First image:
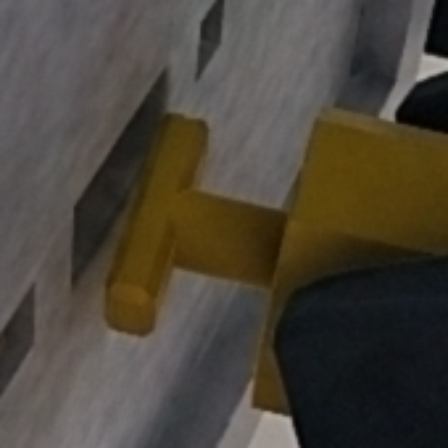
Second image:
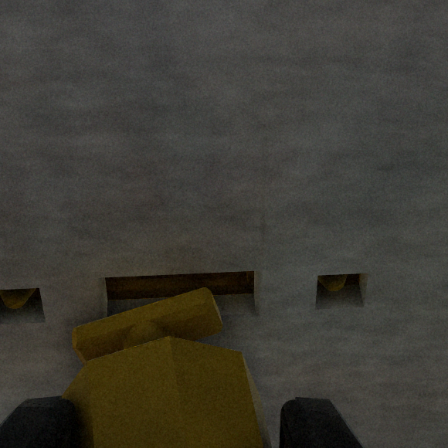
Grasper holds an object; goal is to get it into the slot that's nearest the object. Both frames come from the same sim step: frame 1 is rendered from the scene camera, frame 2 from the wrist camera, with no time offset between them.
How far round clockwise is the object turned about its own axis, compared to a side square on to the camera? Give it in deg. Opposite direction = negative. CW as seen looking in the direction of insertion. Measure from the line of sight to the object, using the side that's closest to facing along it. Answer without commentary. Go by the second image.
-12.1
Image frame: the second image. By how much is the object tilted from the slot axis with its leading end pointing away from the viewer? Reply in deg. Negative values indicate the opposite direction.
-2.5
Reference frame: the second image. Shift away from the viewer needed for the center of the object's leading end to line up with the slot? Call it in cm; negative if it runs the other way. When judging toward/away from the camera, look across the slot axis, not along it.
-0.04
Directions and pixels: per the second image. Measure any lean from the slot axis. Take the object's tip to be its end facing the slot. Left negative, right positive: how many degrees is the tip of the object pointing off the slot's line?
-7.1°
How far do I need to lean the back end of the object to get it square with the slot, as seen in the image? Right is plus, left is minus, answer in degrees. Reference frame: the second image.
-7.1°
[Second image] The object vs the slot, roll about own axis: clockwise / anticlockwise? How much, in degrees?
Anticlockwise, 14.3 degrees
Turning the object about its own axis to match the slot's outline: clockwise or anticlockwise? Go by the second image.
Clockwise
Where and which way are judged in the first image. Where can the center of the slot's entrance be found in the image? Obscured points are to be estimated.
[122, 172]
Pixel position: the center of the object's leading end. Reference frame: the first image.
[132, 216]
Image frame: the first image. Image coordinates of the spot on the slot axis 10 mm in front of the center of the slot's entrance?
[229, 203]
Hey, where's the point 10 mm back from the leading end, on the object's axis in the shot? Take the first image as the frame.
[245, 243]
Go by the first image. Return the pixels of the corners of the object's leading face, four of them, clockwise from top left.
[164, 103], [161, 150], [100, 333], [101, 289]
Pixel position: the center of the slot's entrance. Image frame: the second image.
[180, 299]
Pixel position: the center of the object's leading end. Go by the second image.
[145, 317]
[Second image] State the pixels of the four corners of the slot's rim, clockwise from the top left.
[101, 281], [256, 274], [255, 316], [106, 323]
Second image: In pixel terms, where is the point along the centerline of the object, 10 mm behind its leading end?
[154, 376]
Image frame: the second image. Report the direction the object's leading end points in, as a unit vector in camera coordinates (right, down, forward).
[-0.19, -0.65, 0.73]
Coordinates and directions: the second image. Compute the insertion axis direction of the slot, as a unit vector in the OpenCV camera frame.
[-0.07, -0.63, 0.78]
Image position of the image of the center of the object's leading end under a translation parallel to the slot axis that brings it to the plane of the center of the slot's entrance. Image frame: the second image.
[145, 301]
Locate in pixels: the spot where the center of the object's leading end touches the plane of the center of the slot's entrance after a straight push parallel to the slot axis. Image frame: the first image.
[101, 207]
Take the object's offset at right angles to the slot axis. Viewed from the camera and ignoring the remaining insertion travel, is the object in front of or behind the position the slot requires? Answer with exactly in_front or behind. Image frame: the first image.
in_front
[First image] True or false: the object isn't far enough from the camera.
True
